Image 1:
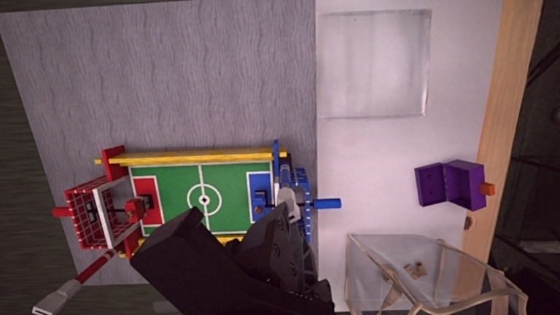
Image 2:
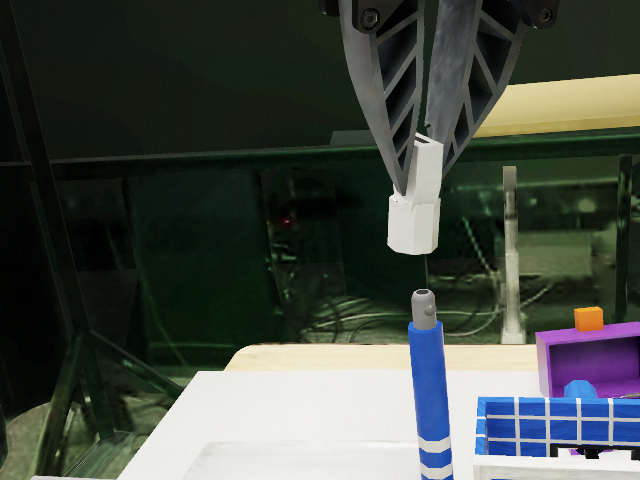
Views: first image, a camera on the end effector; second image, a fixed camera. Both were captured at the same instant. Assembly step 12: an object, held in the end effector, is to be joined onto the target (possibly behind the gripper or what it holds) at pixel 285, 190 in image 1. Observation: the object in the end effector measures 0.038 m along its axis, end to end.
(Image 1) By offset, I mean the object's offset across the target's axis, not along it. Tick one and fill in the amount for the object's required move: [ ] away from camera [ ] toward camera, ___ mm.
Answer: Away from camera, 2 mm

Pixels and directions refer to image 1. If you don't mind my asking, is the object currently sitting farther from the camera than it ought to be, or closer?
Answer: closer

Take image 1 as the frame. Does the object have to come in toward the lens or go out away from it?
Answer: out

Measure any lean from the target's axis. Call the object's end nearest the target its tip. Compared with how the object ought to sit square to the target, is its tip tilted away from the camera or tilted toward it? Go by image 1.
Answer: Toward it
